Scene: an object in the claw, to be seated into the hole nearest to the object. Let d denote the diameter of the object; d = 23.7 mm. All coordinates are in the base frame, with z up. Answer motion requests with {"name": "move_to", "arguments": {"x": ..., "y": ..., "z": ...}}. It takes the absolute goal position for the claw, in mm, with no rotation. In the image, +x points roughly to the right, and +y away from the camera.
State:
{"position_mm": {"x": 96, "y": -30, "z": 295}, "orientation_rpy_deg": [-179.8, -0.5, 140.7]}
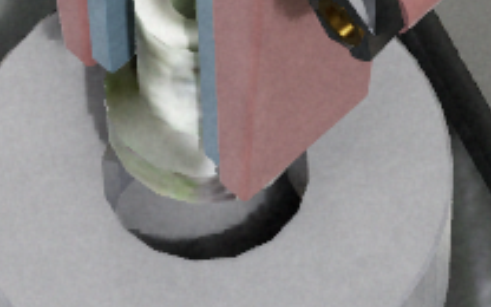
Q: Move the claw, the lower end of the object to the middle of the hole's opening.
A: {"name": "move_to", "arguments": {"x": 96, "y": -32, "z": 286}}
